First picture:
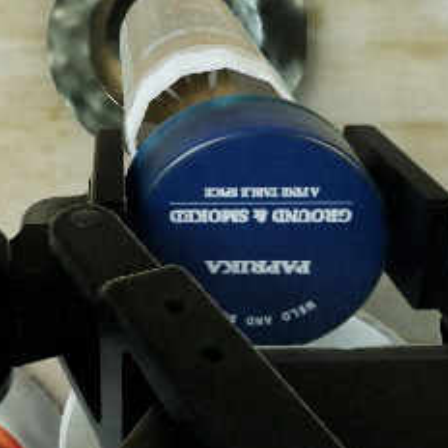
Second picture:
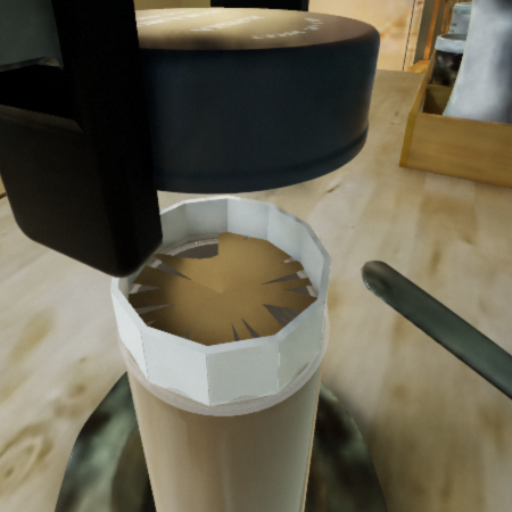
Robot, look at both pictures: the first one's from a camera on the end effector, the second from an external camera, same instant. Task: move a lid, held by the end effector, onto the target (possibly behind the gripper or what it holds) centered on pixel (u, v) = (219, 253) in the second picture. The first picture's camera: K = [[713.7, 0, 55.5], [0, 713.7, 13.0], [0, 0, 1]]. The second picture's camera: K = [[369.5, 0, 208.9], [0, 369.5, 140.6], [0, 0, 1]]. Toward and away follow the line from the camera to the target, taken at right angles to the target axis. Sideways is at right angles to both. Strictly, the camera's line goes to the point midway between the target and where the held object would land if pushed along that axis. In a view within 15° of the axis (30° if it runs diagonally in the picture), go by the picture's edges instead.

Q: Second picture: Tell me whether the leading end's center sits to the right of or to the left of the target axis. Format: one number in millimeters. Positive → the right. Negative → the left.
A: -0.4
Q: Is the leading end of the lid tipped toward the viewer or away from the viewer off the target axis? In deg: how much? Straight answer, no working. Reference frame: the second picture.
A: 1 deg away
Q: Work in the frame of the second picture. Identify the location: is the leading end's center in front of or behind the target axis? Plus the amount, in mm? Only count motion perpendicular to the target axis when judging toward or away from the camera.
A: 0.3 mm behind
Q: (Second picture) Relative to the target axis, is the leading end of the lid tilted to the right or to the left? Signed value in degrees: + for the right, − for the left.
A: -2
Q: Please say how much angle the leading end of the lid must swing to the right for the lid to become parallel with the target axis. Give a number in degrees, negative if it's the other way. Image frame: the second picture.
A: +2
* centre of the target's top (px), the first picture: [217, 146]
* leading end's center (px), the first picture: [241, 204]
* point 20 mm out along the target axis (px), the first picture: [231, 182]
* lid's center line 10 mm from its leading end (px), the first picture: [251, 231]
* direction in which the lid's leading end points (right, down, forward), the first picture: [0.05, -0.27, 0.96]
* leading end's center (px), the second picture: [211, 115]
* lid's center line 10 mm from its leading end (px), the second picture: [211, 59]
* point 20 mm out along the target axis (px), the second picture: [216, 170]
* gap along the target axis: 31.1 mm
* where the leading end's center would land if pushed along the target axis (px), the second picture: [217, 252]
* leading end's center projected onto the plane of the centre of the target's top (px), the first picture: [217, 145]
